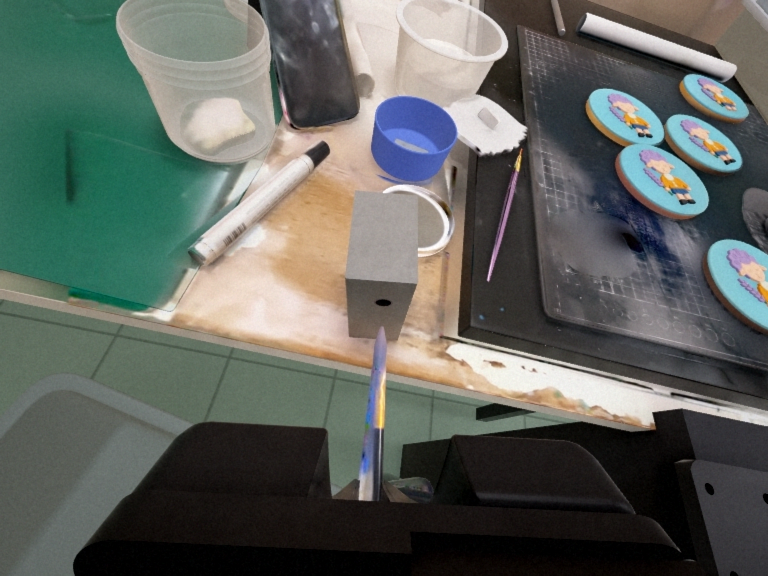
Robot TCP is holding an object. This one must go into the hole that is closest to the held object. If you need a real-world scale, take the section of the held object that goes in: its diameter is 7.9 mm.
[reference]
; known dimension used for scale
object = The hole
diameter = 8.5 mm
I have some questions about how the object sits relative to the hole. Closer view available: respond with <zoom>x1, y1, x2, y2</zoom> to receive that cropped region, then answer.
<zoom>330, 270, 460, 400</zoom>
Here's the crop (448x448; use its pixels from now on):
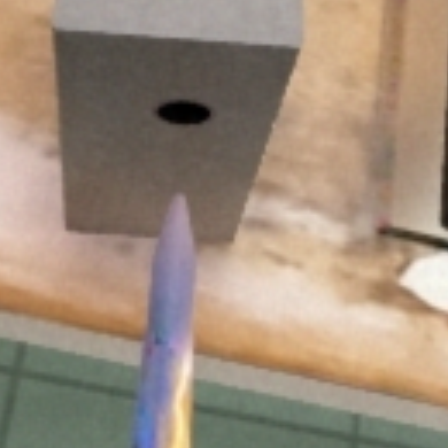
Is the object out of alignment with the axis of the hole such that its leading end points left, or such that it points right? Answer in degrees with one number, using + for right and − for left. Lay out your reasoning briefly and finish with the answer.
Leading end at (178, 196)
30 mm back along its center line: (164, 394)
If it were straight, that would be at (169, 394)
The difference has a component of 4.3 px left
At about 7.03 px/mm, that's 4.3 / 7.03 = 0.6 mm
Its rear end leans asin(0.6 / 30) = 1° that way, so its leading end points right
Answer: 1
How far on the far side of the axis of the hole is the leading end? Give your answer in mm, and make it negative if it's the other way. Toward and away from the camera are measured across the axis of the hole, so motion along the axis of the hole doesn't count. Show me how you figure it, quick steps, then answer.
Leading end at (178, 196), hole at (183, 113)
Gap along the axis ≈ 12.1 mm
Pushed straight in, it lands at (182, 125)
Its miss has a component of 12.4 px away from the camera
Scale that way ≈ 2.67 px/mm
Offset = 12.4 / 2.67 = 4.6 mm
Answer: 4.6
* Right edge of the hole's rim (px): (211, 114)
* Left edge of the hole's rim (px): (155, 111)
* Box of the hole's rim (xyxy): [156, 101, 210, 124]
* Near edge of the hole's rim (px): (184, 101)
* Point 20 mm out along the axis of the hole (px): (177, 235)
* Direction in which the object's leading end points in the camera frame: [0.06, -0.88, 0.46]
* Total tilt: 1°
